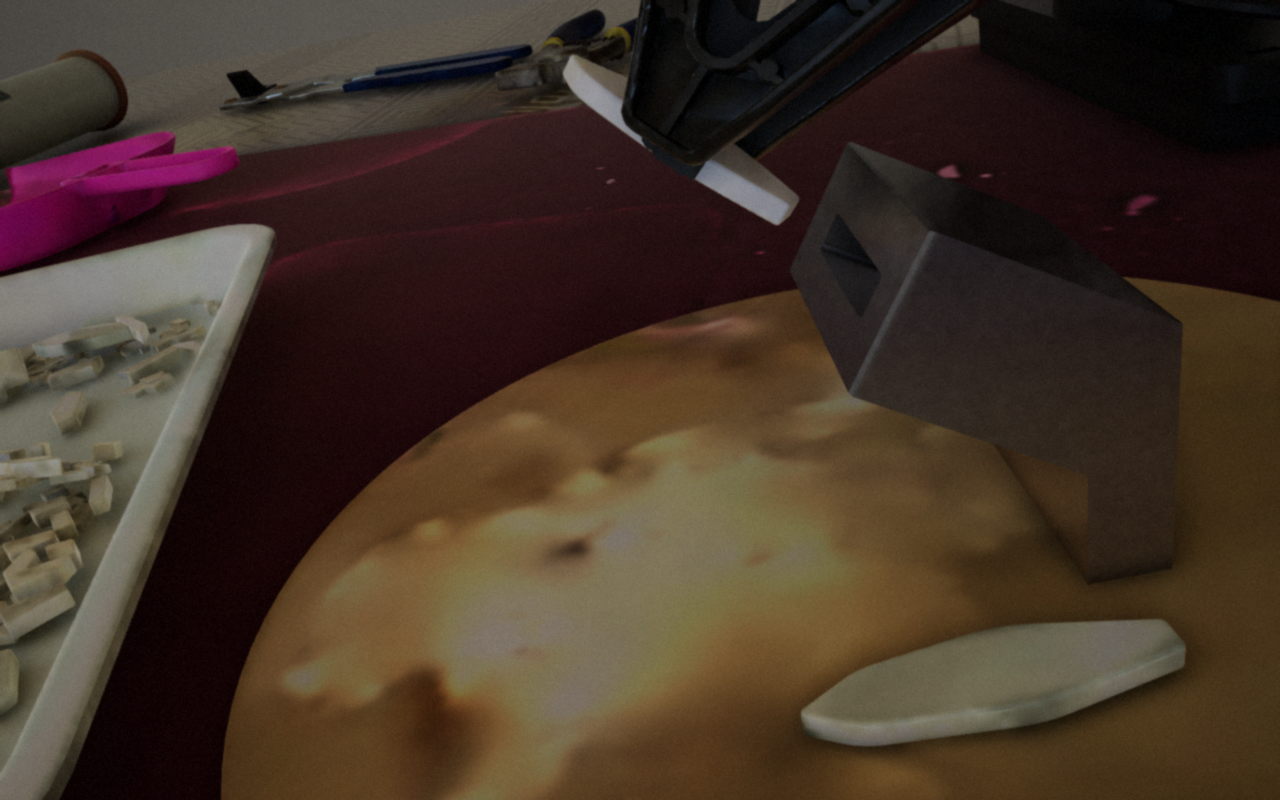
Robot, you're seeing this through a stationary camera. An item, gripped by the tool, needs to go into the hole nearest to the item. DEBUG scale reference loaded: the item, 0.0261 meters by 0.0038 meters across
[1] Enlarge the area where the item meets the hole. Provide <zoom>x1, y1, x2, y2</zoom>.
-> <zoom>400, 0, 970, 570</zoom>
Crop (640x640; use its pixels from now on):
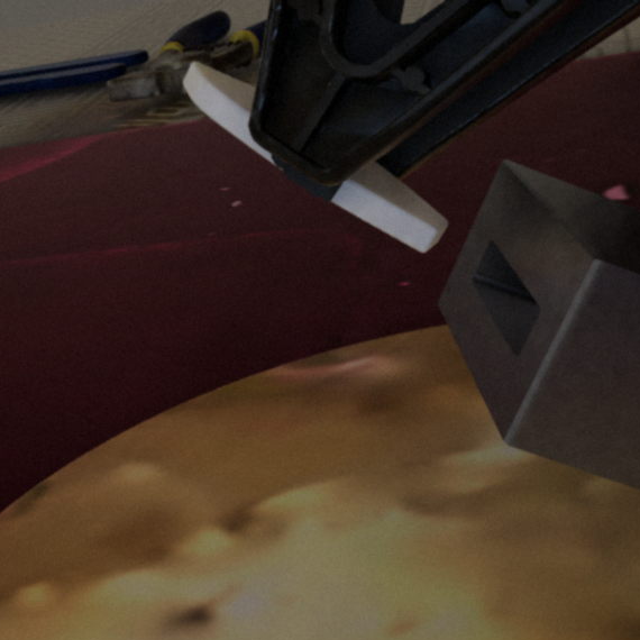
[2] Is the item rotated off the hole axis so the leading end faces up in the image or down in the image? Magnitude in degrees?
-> down, 14 degrees
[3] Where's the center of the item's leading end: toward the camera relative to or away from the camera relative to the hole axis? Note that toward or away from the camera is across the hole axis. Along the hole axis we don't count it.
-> away
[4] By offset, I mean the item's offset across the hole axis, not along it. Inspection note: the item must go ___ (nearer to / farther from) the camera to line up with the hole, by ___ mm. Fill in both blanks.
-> Nearer to, 10 mm
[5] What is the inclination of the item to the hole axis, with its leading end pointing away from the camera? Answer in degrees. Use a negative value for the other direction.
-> -24
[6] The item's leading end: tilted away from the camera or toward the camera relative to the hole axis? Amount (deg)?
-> toward, 24 degrees
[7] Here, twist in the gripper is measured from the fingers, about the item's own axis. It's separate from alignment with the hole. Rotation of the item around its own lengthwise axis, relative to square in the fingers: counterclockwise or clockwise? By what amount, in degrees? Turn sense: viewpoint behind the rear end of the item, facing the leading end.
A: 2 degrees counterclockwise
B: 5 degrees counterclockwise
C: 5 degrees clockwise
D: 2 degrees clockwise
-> C
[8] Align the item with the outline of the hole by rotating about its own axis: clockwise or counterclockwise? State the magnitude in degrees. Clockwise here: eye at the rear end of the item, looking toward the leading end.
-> clockwise, 1 degree
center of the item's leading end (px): [440, 240]
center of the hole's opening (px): [502, 294]
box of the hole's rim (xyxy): [470, 237, 541, 360]
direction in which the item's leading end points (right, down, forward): [0.79, 0.58, -0.18]
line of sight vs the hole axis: 72 degrees
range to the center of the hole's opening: 15.5 cm
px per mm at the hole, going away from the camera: 2.6
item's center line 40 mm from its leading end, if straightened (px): [146, 133]
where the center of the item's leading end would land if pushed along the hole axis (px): [490, 258]
